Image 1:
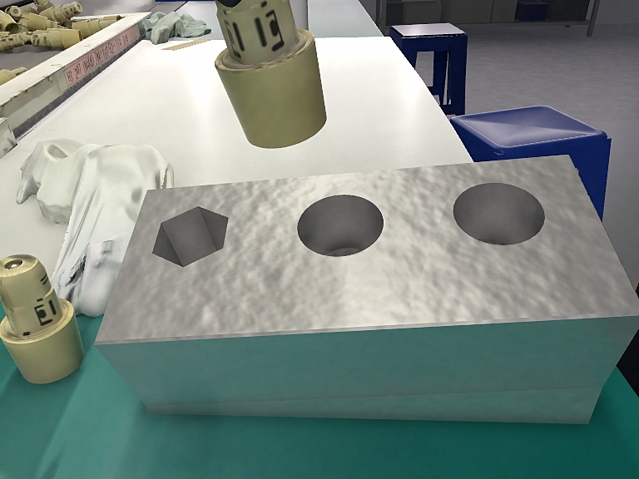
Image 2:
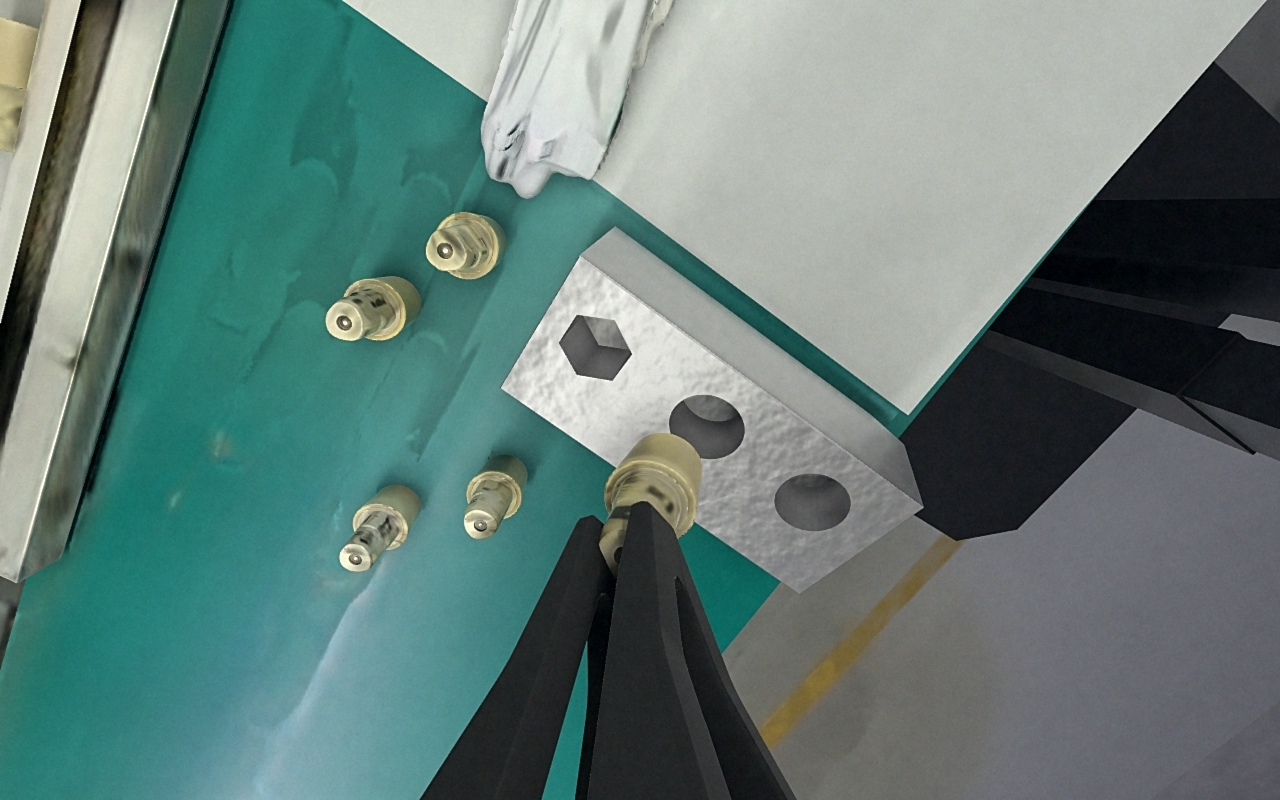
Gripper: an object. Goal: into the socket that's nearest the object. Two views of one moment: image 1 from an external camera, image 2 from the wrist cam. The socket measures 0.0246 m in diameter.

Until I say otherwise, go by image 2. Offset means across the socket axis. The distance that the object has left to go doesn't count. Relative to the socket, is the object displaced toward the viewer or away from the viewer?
Toward the viewer
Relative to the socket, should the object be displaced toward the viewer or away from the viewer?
Away from the viewer
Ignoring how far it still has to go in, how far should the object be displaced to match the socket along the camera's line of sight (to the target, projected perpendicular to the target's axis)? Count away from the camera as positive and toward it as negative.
+5.8 mm
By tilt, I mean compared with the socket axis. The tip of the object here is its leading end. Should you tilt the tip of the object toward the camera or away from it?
toward
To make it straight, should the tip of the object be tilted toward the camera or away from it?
The tip should be tilted 8° toward the camera.
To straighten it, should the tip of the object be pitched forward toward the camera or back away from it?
The tip should be pitched forward toward the camera.
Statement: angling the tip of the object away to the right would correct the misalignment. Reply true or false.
false
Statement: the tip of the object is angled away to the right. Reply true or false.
true
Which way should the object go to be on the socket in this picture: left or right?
right
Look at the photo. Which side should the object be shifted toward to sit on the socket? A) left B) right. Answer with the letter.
B
